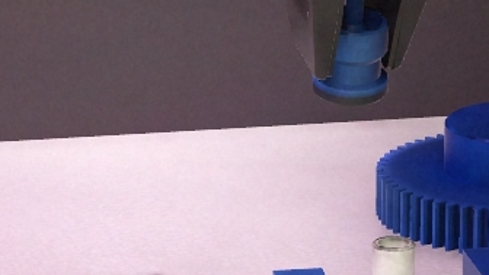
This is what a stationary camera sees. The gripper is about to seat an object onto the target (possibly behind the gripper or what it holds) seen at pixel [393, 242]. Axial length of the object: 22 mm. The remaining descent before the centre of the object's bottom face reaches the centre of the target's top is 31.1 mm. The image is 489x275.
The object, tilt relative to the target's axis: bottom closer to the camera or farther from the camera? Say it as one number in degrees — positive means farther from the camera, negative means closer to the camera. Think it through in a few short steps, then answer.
Bottom at [349, 90]
10 mm back along its center line: [352, 42]
If it were straight, that would be at [350, 38]
The difference has a component of 2.6 px closer to the camera
At about 1.35 px/mm, that's 2.6 / 1.35 = 1.9 mm
Its back end leans asin(1.9 / 10) = 11° that way, so its bottom points farther from the camera
=> 11
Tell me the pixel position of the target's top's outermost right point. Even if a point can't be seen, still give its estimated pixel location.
[416, 242]
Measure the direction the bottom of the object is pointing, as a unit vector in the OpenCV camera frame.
[-0.02, 0.87, 0.50]
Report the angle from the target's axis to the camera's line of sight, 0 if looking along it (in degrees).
72°
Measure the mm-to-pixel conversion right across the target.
5.2
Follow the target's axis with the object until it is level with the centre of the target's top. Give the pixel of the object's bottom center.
[349, 245]
